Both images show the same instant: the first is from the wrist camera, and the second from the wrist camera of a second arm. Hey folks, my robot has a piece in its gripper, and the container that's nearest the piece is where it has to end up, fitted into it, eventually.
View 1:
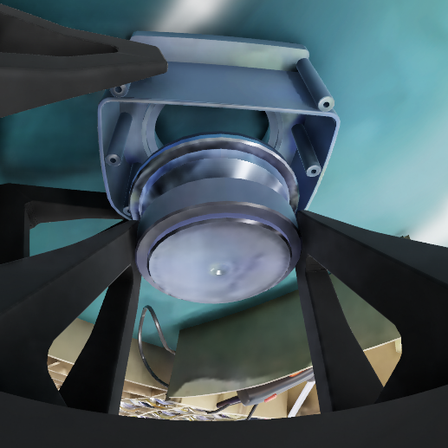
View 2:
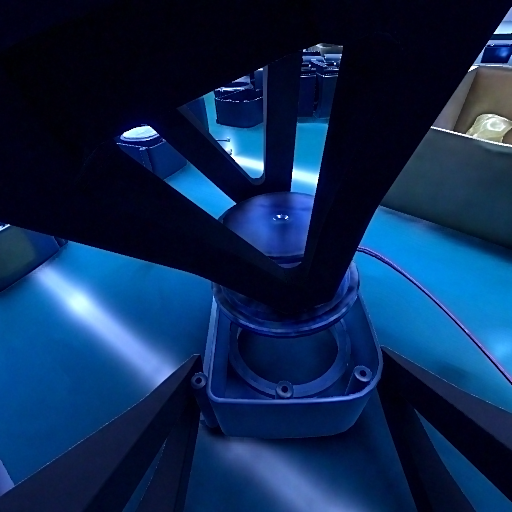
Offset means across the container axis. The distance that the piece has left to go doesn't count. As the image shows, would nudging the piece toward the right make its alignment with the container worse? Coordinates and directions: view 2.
No
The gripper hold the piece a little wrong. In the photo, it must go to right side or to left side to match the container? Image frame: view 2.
Right side
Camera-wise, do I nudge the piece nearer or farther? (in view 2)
farther
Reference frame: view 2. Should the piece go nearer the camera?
No
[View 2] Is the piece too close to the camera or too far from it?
Too close
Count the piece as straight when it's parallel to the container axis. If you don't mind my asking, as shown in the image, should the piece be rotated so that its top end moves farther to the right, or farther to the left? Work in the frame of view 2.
Its top end should move 3° farther to the right.
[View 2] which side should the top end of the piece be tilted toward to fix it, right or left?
right
